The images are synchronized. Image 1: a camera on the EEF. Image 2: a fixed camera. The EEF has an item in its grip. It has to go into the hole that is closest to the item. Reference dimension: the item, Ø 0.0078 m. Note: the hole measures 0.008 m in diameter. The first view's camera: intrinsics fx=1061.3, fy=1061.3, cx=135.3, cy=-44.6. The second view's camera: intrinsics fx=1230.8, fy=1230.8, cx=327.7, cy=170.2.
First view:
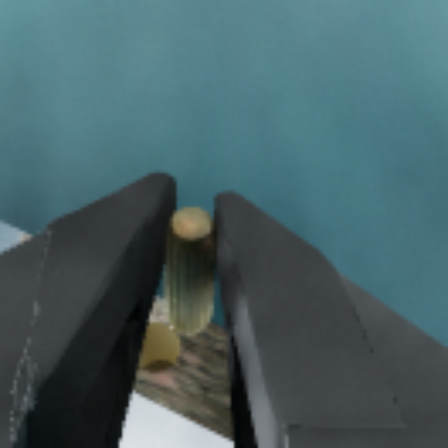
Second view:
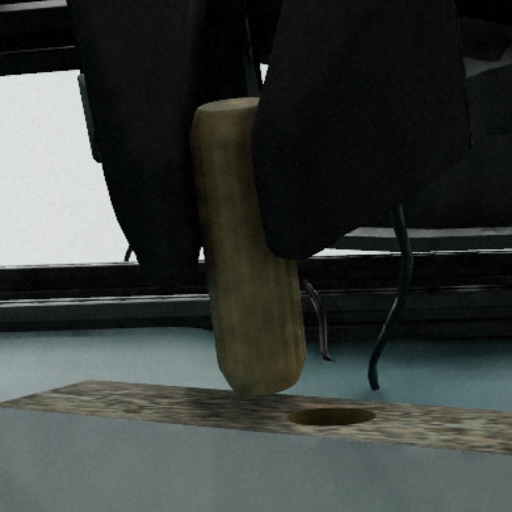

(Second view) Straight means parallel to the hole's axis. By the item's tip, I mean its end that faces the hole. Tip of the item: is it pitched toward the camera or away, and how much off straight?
Away, 11°
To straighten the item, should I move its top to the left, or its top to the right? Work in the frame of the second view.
Top to the right
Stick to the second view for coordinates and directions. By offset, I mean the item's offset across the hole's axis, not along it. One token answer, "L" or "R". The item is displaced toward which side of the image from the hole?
L
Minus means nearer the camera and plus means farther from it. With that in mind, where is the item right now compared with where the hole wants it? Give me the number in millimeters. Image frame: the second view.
-3 mm
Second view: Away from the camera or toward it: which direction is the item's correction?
Away from the camera.
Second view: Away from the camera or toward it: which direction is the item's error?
Toward the camera.
